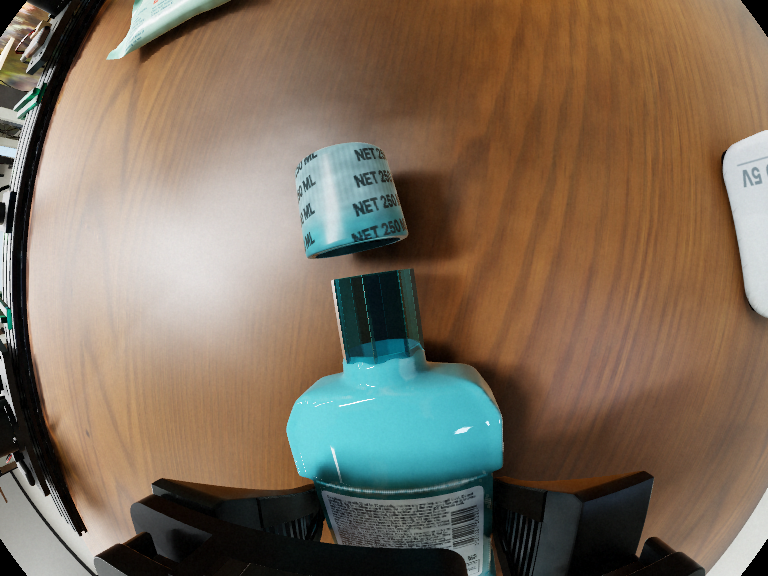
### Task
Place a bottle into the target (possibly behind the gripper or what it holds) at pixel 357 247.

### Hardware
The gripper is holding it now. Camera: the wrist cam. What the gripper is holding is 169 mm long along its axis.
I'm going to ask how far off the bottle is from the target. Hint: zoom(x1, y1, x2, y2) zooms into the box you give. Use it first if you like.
zoom(180, 190, 490, 500)
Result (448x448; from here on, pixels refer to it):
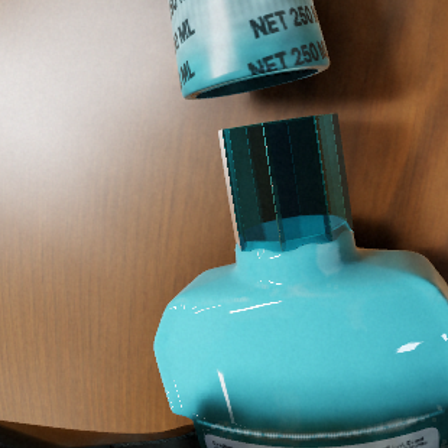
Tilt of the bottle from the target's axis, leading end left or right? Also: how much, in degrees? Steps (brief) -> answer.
Leading end at [276, 121]
50 mm back along its center line: [307, 329]
If it were straight, that would be at [322, 325]
The difference has a component of 14.7 px left
At about 4.16 px/mm, that's 14.7 / 4.16 = 3.5 mm
Its rear end leans asin(3.5 / 50) = 4° that way, so its leading end points right
Answer: 4° right
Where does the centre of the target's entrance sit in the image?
[256, 83]
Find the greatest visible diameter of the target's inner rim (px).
126
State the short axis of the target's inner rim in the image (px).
13
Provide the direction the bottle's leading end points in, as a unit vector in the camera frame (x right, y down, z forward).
[-0.15, -0.99, -0.03]
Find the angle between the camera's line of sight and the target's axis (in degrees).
84
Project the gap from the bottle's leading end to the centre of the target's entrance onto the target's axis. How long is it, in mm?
9.0 mm
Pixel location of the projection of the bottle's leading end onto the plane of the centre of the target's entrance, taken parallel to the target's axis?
[267, 82]
